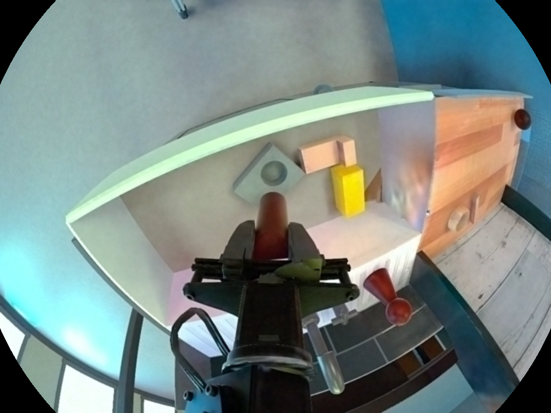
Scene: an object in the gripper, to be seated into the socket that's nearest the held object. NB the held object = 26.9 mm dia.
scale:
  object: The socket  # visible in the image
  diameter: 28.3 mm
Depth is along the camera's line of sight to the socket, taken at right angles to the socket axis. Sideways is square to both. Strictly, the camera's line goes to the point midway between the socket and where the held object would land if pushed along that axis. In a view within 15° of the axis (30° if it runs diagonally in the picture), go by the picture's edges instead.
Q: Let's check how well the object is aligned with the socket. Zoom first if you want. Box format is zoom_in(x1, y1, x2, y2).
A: zoom_in(190, 130, 370, 310)
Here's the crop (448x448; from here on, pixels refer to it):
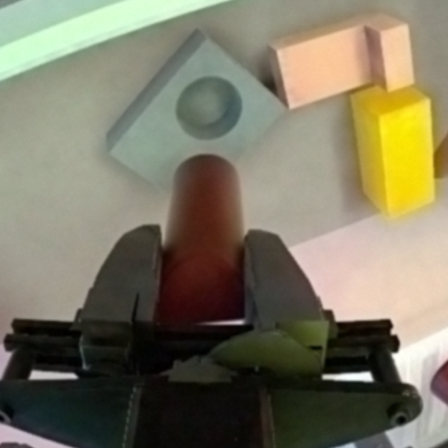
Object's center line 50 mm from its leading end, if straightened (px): (240, 260)
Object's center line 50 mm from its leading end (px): (204, 263)
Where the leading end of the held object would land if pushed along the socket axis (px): (194, 157)
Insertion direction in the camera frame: [-0.22, -0.49, 0.85]
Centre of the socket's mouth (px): (209, 108)
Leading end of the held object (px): (206, 184)

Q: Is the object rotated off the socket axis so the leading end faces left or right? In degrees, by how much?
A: Right, 12°
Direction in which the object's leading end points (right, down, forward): [0.00, -0.50, 0.87]

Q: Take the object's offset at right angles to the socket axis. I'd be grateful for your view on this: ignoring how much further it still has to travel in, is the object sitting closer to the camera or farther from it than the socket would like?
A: farther

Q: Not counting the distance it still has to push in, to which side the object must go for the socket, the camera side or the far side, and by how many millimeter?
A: To the camera side, 17 mm.
